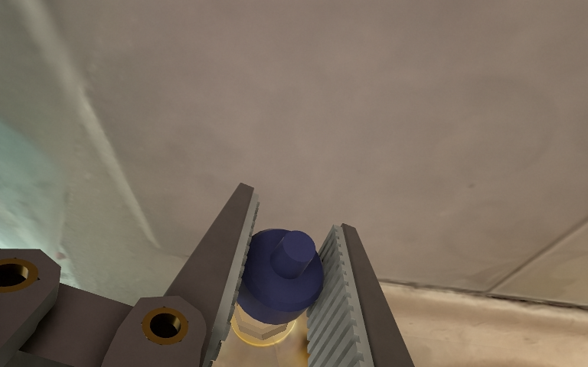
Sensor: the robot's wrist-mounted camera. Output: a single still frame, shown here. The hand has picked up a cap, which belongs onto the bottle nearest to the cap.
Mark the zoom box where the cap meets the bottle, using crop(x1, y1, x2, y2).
crop(180, 180, 350, 350)
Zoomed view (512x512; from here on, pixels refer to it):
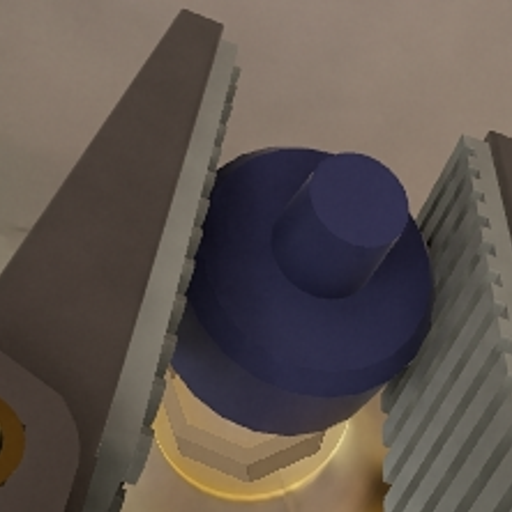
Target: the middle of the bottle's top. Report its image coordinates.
(251,362)
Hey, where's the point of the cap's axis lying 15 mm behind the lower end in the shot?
(331,236)
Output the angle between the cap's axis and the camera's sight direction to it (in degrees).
30
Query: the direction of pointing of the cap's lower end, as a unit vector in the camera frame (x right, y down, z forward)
[-0.35, 0.62, 0.70]
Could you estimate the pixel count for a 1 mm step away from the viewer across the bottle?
9.8
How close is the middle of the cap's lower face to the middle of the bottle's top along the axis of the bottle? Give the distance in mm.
6.4 mm
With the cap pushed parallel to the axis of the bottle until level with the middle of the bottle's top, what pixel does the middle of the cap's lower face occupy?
(278,330)
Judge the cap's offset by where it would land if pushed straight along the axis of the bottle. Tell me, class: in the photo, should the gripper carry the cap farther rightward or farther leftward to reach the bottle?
It should carry it farther leftward.
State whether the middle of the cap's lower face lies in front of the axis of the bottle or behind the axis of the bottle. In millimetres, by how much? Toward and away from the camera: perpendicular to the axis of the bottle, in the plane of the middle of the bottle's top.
3.2 mm behind
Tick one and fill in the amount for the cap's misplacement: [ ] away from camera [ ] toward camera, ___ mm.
Away from camera, 3.2 mm
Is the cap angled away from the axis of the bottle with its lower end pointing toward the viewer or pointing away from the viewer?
toward
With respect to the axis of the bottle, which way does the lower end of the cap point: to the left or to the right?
left
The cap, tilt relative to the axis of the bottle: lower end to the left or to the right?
left
